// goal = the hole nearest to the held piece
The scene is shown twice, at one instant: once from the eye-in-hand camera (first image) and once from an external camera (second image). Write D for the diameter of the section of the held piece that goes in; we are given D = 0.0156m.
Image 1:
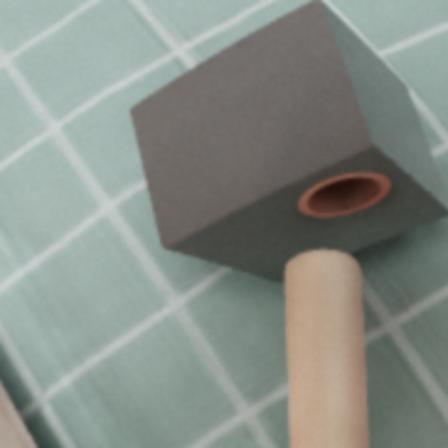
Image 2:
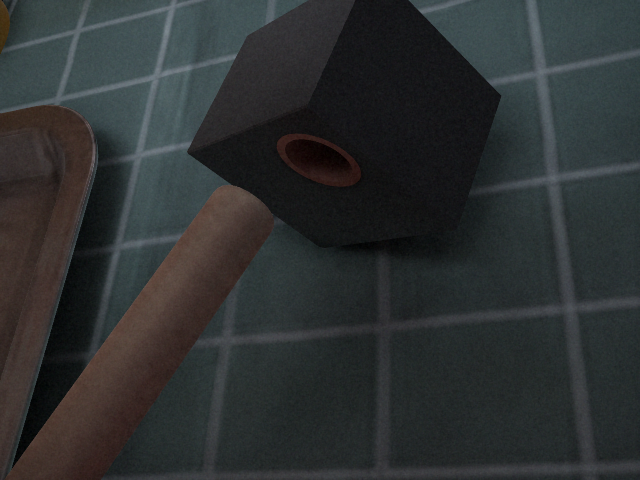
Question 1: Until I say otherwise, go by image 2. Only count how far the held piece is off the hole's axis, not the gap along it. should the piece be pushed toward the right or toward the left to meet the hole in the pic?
toward the right
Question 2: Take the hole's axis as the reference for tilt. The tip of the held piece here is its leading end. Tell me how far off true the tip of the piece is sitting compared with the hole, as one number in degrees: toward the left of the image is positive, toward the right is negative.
-10°
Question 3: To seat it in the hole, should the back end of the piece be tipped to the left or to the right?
right
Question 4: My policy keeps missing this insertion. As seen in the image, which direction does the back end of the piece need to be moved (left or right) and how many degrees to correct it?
Right, 10 degrees
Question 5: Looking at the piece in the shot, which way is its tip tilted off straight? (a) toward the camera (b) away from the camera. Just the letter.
a
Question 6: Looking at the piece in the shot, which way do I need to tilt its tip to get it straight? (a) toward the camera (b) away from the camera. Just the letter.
b
